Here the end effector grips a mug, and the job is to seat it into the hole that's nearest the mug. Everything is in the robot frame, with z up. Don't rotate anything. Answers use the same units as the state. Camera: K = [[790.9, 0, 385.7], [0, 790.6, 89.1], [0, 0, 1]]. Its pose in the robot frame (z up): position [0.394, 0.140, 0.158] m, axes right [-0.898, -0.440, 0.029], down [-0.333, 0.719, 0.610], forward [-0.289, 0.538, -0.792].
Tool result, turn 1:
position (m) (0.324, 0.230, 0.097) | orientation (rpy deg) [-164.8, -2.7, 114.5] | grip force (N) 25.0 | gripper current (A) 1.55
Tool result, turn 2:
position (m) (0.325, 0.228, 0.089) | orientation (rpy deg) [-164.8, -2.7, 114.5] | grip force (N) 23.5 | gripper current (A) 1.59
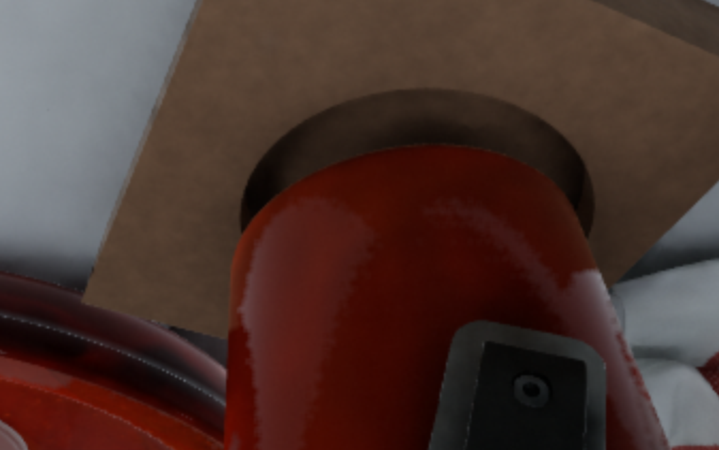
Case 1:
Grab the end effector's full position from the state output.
(0.325, 0.228, 0.089)
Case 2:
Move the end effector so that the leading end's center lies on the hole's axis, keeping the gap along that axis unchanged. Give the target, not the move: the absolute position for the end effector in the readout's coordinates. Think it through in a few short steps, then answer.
Now at (0.325, 0.228, 0.089)
Move by (-0.002, -0.003, 0.000)
x: 0.325 - 0.002 = 0.323
y: 0.228 - 0.003 = 0.225
z: 0.089 + 0.000 = 0.089
So: (0.323, 0.225, 0.089)
